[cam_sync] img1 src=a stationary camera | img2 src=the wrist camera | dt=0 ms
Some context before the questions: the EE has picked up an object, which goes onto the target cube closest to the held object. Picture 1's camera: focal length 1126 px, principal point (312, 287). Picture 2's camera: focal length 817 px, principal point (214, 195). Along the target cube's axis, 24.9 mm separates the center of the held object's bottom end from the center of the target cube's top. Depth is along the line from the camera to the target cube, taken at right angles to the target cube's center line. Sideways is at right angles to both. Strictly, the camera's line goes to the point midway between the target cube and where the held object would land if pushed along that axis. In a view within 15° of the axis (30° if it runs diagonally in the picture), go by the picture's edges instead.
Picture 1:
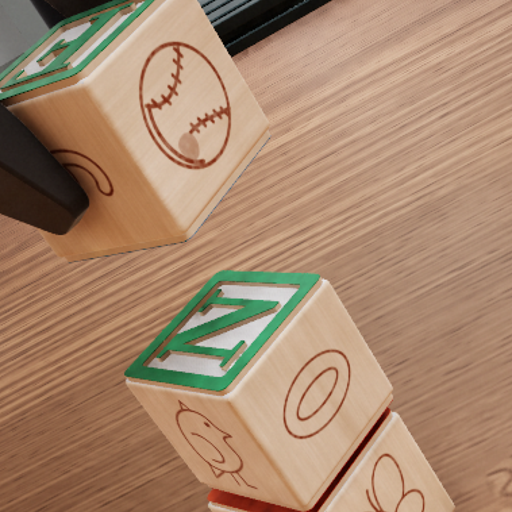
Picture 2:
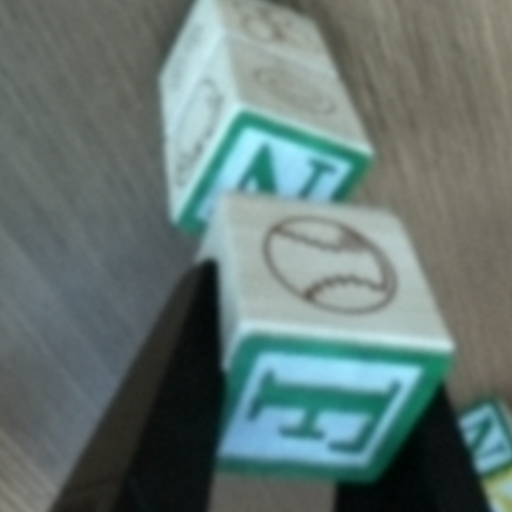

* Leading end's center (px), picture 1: (169, 198)
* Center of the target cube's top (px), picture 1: (220, 325)
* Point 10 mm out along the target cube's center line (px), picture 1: (190, 282)
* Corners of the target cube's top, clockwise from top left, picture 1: (218, 269), (323, 273), (222, 392), (120, 375)
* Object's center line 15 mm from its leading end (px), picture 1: (119, 123)
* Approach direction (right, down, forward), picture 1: [0.46, 0.75, 0.47]
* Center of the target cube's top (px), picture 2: (272, 192)
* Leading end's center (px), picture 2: (282, 266)
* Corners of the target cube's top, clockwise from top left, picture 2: (238, 109), (375, 157), (301, 264), (173, 227)
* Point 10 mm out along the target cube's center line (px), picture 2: (281, 226)
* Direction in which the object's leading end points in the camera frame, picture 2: [-0.10, -0.62, 0.78]
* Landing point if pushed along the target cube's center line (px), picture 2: (259, 176)
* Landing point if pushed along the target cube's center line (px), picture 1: (243, 310)
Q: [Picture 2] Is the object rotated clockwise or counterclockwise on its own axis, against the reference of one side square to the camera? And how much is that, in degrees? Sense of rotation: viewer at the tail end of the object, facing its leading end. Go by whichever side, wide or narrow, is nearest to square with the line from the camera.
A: 26.7° clockwise
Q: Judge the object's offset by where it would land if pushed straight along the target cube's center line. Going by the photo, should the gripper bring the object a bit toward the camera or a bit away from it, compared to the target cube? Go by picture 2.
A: A bit away from the camera, 5 mm.
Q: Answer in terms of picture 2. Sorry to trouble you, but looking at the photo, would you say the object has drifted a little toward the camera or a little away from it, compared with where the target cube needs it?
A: toward
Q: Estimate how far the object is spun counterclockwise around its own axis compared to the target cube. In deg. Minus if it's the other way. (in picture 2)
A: 11.3
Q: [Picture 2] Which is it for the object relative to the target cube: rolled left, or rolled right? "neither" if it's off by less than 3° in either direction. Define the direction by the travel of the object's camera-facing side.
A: Left
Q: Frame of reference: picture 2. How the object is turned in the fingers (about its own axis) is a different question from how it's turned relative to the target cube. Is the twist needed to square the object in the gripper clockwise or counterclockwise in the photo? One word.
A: clockwise
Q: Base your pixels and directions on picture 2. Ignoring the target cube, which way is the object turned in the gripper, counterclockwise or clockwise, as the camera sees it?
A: It's turned counterclockwise in the gripper.
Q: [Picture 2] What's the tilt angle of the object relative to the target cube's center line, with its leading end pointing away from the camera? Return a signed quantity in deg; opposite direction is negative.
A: -0.1
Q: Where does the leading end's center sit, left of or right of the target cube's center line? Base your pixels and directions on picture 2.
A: Left
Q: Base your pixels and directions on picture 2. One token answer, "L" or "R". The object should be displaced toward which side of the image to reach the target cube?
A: R
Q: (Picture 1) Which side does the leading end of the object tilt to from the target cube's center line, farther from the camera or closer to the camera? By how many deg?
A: 0.6° closer
